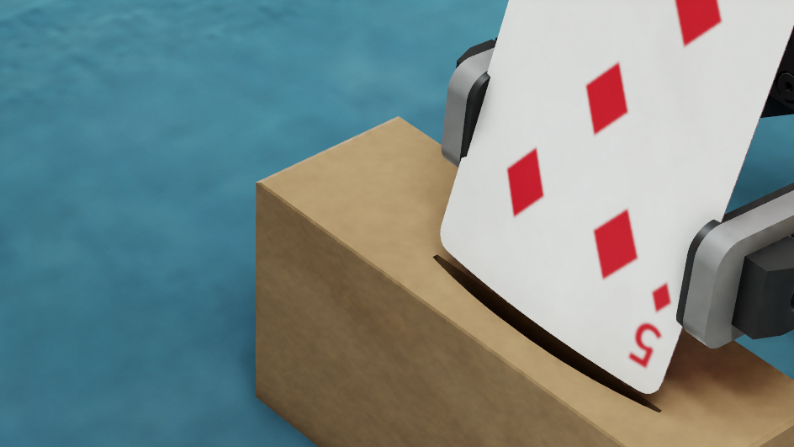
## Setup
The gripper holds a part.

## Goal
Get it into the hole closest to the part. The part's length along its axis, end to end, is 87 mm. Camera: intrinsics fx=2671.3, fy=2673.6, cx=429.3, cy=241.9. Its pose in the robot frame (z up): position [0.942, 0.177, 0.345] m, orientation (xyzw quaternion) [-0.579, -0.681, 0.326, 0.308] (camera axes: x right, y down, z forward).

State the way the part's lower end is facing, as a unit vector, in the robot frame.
[0.21, -0.20, -0.96]
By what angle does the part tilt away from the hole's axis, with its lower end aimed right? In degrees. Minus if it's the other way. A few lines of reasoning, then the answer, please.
Lower end at (537, 319)
50 mm back along its center line: (623, 63)
If it were straight, that would be at (557, 78)
The difference has a component of 65.4 px right
At about 6.08 px/mm, that's 65.4 / 6.08 = 10.8 mm
Its rear end leans asin(10.8 / 50) = 12° that way, so its lower end points left
Answer: -12
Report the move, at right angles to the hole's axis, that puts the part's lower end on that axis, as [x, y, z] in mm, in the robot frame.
[0.0, 0.2, 0.0]
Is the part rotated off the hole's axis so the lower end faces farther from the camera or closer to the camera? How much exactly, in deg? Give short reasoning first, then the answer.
If it were straight, the part would be seen about 52° from end-on
It's seen about 64° from end-on
Its rear end leans 64 - 52 = 12° farther from the camera, so its lower end points closer to the camera
Answer: 12 degrees closer
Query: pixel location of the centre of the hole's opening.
(537, 334)
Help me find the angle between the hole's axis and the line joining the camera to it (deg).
51
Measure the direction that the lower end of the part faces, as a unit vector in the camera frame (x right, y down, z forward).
[-0.27, 0.86, 0.43]
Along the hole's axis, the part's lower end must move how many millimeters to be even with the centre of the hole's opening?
3.4 mm
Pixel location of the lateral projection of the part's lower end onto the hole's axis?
(538, 319)
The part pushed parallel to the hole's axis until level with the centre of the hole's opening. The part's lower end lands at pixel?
(536, 334)
